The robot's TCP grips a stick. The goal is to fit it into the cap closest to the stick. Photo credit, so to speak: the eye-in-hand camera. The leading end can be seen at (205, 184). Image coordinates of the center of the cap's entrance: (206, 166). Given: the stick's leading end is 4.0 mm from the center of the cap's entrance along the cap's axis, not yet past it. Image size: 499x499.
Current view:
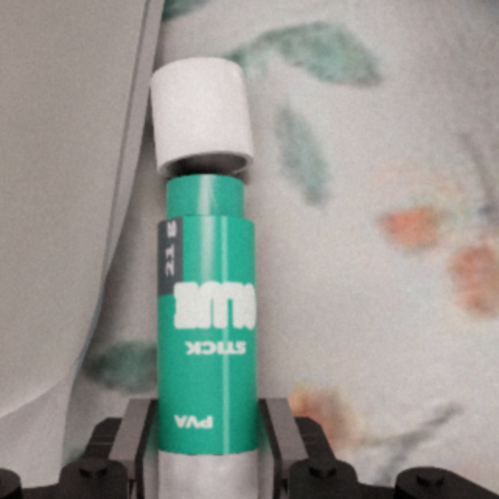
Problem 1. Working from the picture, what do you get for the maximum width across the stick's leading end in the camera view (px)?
77 px
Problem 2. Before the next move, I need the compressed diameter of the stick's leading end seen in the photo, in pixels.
20 px
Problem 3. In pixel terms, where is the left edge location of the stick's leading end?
(166, 185)
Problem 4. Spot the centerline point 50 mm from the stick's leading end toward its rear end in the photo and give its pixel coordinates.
(207, 387)
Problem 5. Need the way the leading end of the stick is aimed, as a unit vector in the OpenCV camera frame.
[-0.01, -0.99, 0.15]
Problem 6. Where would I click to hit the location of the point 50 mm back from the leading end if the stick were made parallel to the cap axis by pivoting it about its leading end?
(226, 386)
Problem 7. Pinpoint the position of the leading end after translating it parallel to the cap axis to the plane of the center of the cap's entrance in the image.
(203, 168)
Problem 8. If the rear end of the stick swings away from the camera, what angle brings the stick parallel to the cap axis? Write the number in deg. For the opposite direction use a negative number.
0.7
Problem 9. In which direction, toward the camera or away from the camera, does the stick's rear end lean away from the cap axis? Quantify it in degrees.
toward, 0.7°
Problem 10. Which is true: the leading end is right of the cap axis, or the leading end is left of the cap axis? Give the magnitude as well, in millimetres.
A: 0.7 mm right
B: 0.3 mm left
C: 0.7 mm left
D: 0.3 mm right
C
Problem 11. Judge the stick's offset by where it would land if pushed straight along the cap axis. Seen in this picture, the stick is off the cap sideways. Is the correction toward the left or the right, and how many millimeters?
Toward the right, 0.7 mm
